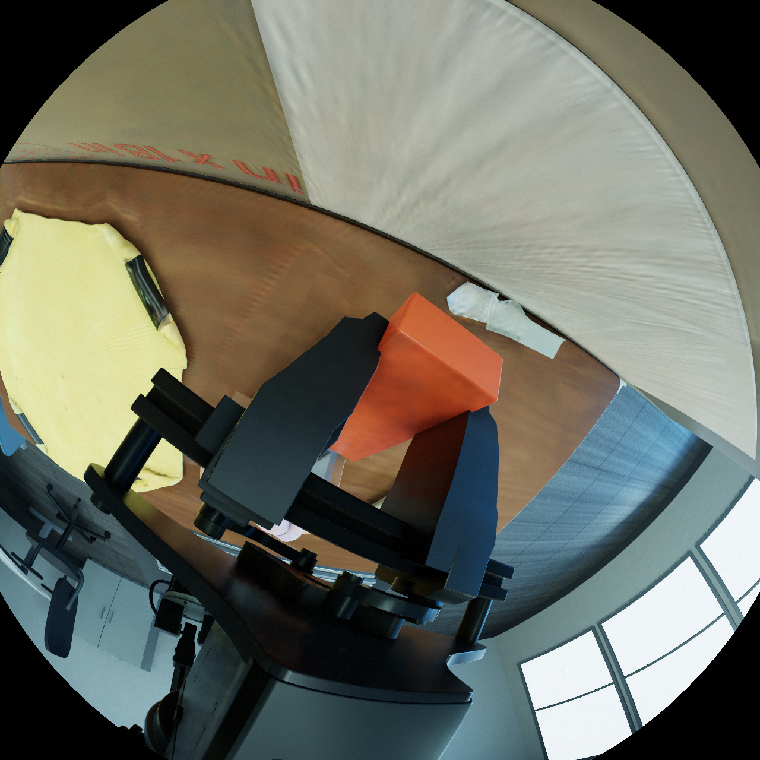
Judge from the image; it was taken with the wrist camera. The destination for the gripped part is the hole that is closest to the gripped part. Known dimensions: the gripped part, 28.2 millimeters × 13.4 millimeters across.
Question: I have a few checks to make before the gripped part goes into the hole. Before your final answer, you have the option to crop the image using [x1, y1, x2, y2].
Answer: [180, 210, 530, 560]
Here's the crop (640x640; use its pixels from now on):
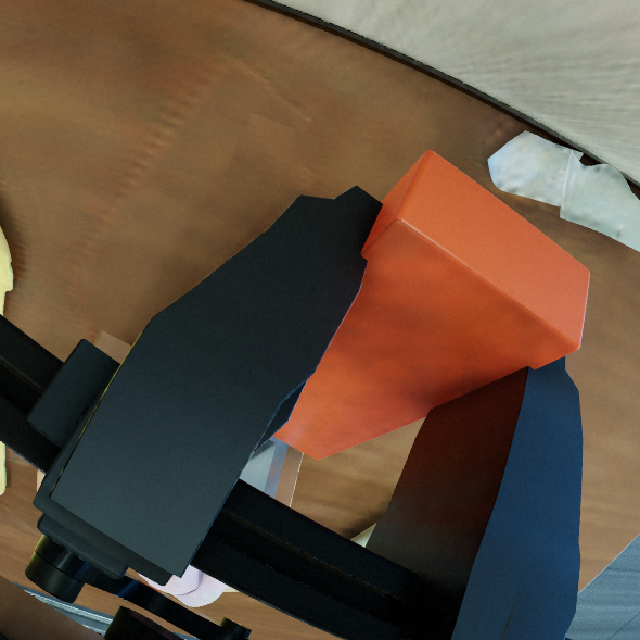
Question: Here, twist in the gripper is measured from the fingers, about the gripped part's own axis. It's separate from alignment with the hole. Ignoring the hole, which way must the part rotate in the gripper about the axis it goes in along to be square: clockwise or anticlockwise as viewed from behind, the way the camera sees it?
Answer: clockwise
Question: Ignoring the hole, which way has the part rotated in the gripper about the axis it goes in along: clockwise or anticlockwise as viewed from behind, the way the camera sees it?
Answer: anticlockwise
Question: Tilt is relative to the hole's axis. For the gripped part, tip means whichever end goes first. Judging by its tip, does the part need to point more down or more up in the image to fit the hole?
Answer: down
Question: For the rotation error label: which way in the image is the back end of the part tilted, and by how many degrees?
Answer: Left, 6°
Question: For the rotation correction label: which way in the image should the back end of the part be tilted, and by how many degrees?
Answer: Right, 6°
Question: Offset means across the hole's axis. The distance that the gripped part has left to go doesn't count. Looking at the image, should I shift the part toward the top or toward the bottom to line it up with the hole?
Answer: Shift it toward the bottom of the image.
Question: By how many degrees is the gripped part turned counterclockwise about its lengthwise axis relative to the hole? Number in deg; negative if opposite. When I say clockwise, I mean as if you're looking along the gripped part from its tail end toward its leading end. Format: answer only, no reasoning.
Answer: -7
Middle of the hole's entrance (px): (218, 446)
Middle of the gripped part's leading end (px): (280, 411)
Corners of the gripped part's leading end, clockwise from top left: (243, 361), (337, 416), (317, 461), (219, 406)
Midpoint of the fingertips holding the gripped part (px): (427, 300)
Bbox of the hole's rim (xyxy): [155, 396, 276, 493]
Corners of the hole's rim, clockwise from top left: (175, 396), (276, 443), (262, 493), (155, 448)
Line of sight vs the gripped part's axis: 22°
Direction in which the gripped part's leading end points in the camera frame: [-0.44, 0.38, 0.81]
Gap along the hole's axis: 11.8 mm
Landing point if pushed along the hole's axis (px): (262, 425)
